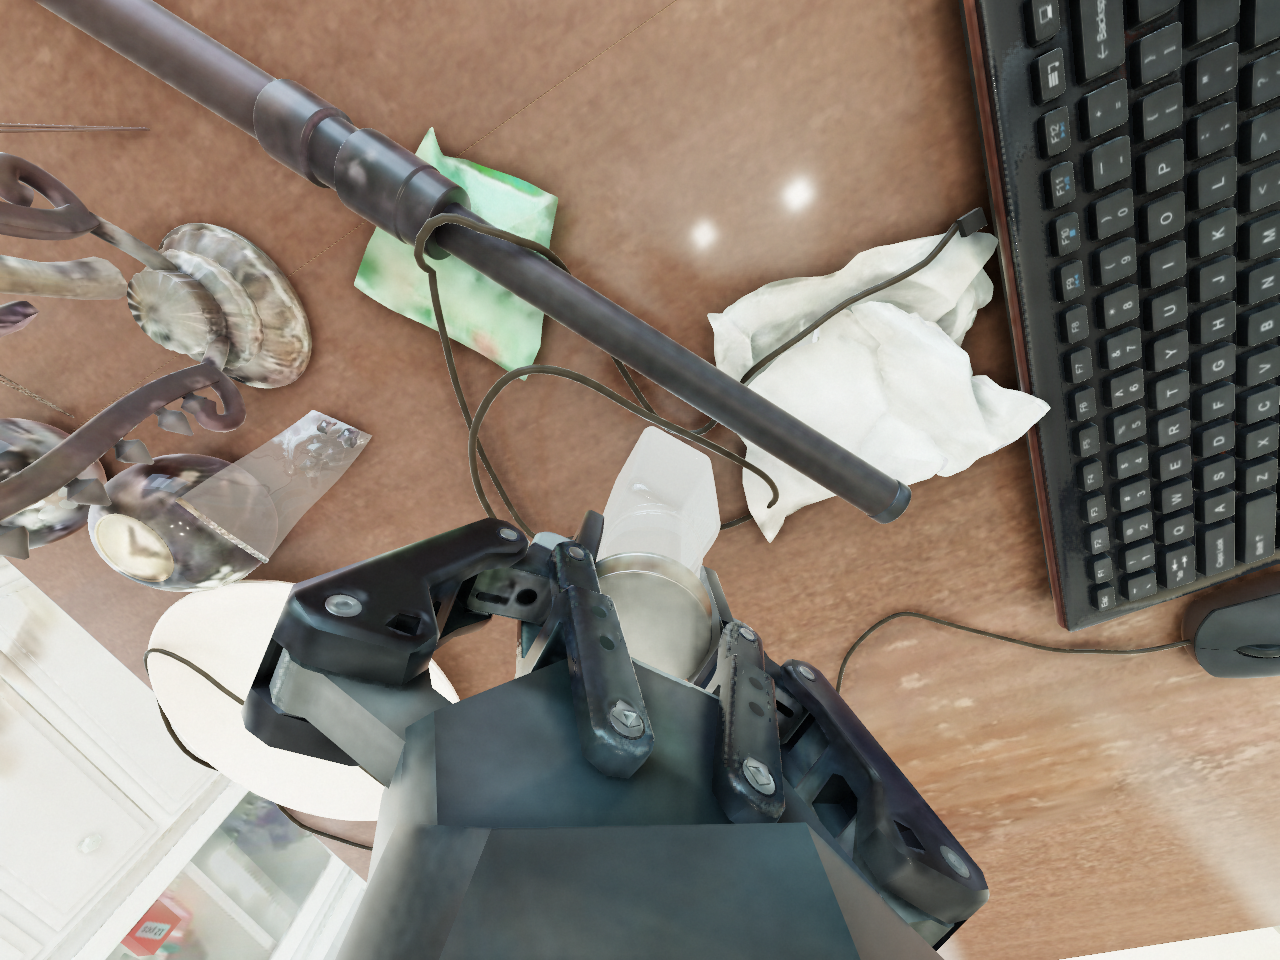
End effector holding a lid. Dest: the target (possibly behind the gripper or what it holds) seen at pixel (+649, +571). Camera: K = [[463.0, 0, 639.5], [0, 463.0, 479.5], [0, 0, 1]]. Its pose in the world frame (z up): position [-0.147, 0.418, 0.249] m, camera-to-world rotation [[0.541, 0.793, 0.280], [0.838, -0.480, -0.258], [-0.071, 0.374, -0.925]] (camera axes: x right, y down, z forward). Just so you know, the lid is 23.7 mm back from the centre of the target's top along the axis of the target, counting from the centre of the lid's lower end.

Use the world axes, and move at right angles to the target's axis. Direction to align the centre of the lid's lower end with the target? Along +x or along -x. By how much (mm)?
+x, 1.2 mm

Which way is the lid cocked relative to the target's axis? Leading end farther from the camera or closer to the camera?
farther

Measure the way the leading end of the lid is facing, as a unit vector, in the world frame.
[0.01, -0.03, -1.00]

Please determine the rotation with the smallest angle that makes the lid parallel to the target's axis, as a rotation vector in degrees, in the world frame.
[2, 1, 0]

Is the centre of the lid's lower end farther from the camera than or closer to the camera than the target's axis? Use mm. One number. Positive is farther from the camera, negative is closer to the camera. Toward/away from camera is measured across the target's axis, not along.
+0.2

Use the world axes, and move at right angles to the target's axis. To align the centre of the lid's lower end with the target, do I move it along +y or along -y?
+y

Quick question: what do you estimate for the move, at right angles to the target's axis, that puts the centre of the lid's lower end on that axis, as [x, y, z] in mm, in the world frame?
[1.2, 1.8, 0.0]
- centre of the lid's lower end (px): (638, 613)
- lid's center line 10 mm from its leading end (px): (637, 634)
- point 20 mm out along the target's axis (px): (646, 606)
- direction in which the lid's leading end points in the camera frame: [0.05, -0.35, 0.94]
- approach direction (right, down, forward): [0.07, -0.37, 0.92]
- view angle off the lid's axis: 36.6°
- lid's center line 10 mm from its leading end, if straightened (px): (636, 635)
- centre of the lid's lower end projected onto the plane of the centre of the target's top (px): (643, 571)
